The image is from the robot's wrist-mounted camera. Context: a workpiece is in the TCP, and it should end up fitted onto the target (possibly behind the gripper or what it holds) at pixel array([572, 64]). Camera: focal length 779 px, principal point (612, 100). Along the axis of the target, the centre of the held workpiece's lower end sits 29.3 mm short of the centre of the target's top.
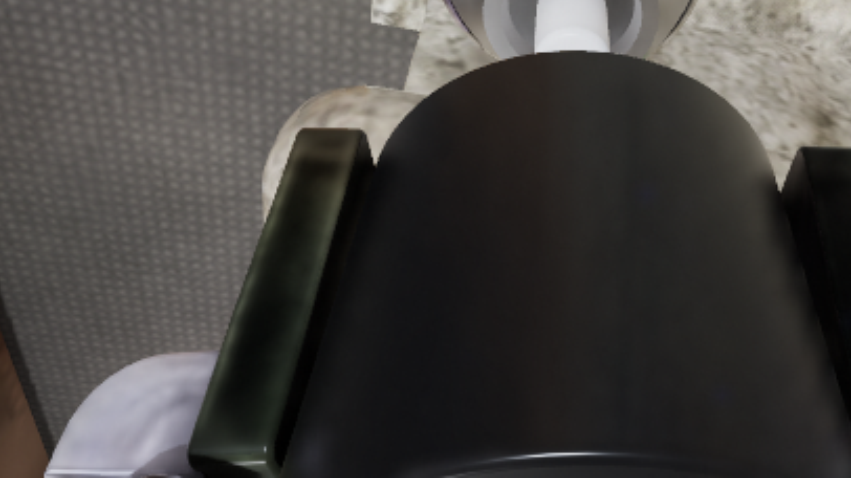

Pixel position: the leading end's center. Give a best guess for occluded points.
(575, 217)
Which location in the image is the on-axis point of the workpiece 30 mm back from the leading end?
(577, 436)
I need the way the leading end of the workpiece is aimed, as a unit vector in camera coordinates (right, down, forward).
[-0.04, -0.59, 0.81]
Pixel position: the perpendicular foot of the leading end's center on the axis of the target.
(573, 195)
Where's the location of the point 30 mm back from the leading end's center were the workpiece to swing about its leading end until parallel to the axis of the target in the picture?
(578, 438)
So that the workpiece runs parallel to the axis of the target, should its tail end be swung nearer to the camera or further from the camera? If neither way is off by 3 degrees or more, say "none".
none
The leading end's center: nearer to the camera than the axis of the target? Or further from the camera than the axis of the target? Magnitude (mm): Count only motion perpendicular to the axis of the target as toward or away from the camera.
Further, 3.8 mm
